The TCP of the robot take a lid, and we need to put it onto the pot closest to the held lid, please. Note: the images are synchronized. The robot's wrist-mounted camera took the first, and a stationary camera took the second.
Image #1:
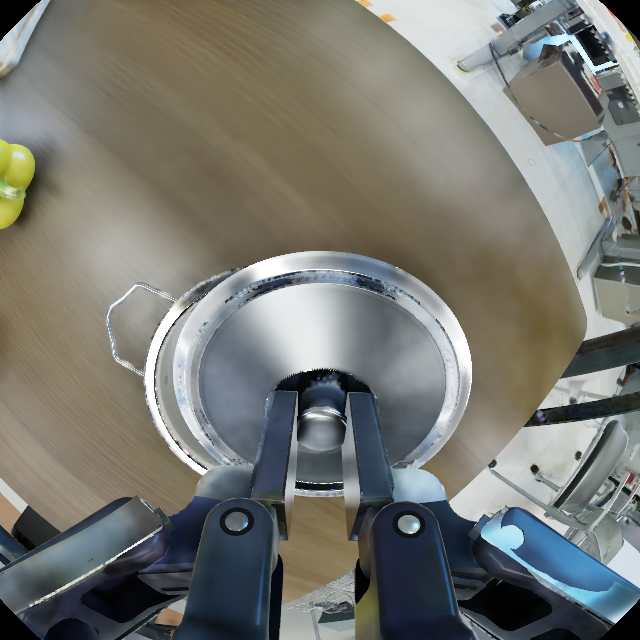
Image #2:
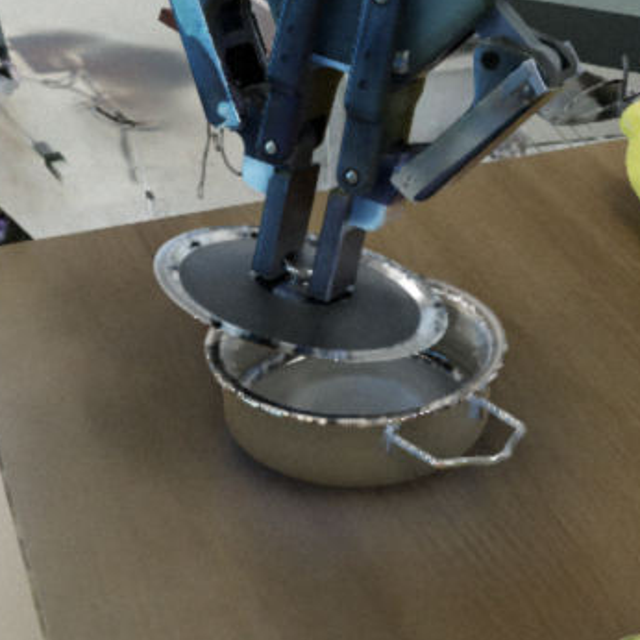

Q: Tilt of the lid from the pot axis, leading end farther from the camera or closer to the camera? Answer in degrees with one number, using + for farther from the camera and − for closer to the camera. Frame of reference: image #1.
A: -9

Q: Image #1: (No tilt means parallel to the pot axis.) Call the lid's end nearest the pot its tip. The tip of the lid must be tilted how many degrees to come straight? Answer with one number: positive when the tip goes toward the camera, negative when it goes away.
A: -9°

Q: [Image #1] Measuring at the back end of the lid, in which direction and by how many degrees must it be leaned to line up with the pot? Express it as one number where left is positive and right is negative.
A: -11°

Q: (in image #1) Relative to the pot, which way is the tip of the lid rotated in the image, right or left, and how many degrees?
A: Right, 11 degrees

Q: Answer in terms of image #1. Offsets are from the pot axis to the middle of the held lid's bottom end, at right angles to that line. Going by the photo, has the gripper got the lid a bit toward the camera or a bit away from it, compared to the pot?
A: A bit toward the camera, 3.9 mm.

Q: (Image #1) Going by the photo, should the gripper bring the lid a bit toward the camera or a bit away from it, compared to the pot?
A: A bit away from the camera, 3.9 mm.
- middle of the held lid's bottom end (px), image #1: [322, 407]
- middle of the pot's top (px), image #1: [270, 402]
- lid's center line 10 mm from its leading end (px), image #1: [321, 429]
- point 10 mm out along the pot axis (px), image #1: [270, 416]
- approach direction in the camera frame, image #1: [-0.16, -0.21, 0.96]
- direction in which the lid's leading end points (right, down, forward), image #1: [0.01, -0.38, 0.93]
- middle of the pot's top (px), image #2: [354, 337]
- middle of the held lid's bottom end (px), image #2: [299, 292]
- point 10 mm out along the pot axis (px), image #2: [353, 311]
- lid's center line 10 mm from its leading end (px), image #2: [306, 265]
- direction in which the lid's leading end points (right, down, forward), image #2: [-0.17, 0.90, 0.41]
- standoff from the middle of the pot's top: 16.3 mm
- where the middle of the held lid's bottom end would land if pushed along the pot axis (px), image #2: [301, 335]
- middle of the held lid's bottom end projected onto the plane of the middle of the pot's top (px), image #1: [314, 386]
